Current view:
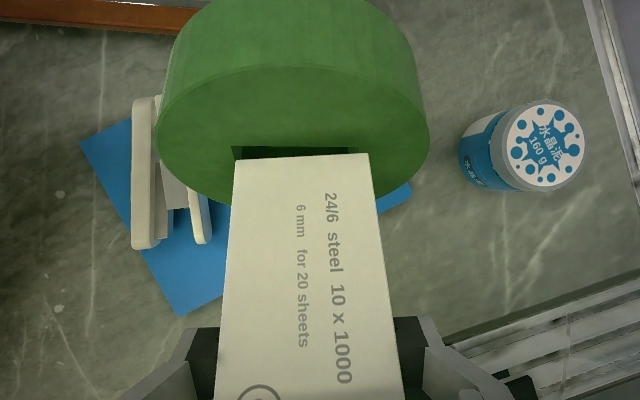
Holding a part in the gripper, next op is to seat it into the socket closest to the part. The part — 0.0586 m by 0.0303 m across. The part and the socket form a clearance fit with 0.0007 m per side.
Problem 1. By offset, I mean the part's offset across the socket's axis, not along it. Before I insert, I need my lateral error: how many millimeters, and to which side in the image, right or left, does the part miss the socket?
4 mm, right
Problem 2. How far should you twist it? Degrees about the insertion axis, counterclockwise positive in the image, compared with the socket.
-5
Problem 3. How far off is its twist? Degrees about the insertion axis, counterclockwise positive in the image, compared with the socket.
+5
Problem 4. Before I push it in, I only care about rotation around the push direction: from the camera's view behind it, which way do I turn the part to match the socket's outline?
Clockwise
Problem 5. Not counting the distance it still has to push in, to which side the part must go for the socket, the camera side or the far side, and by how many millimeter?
To the far side, 7 mm.
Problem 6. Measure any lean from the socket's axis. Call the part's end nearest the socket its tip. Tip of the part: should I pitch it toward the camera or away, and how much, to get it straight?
Toward, 6°
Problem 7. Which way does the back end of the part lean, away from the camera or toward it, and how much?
Toward the camera, 6 degrees.
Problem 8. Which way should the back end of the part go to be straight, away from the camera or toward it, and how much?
Away from the camera, 6 degrees.
